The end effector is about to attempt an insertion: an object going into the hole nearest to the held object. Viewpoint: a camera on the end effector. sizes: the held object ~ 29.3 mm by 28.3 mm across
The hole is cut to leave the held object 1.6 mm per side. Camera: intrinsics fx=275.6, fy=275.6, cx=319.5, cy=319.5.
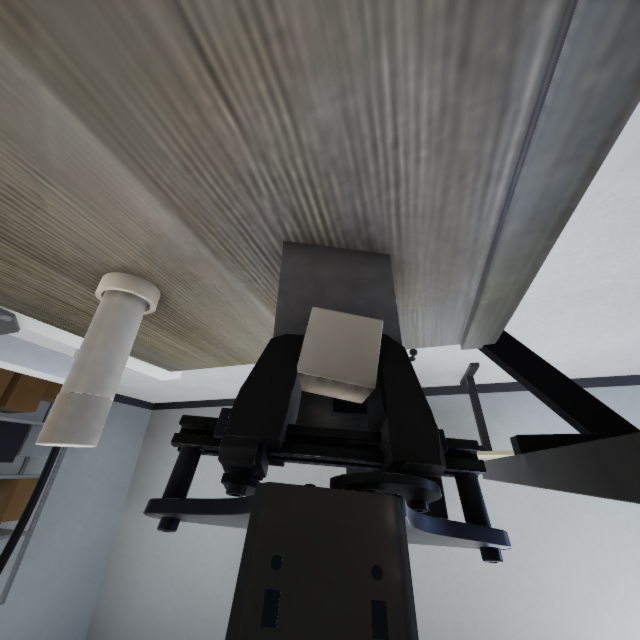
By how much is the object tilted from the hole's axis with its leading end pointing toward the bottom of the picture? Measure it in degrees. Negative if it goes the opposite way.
-1.9
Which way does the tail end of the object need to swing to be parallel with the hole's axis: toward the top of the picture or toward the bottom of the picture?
Up
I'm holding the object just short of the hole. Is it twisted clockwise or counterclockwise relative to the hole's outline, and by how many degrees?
Clockwise, 10.6 degrees.
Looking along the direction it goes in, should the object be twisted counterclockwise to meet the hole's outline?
Yes.
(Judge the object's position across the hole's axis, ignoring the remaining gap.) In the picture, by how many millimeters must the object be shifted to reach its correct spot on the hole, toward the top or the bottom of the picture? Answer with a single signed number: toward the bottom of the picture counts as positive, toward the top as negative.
+3.5 mm
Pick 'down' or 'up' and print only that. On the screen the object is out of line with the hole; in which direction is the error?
up
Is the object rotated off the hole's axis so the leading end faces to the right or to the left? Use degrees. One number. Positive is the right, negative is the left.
7.5
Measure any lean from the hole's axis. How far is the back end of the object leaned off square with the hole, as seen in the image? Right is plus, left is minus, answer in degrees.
-7.5°
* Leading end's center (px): [335, 367]
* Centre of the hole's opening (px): [364, 381]
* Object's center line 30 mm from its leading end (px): [342, 344]
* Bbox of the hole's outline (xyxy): [332, 350, 398, 415]
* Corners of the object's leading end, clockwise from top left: [312, 335], [369, 346], [362, 404], [299, 390]
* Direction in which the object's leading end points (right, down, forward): [-0.03, 0.44, 0.90]
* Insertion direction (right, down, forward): [-0.16, 0.47, 0.87]
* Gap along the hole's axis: 8.5 mm
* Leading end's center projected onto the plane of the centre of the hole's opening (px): [332, 373]
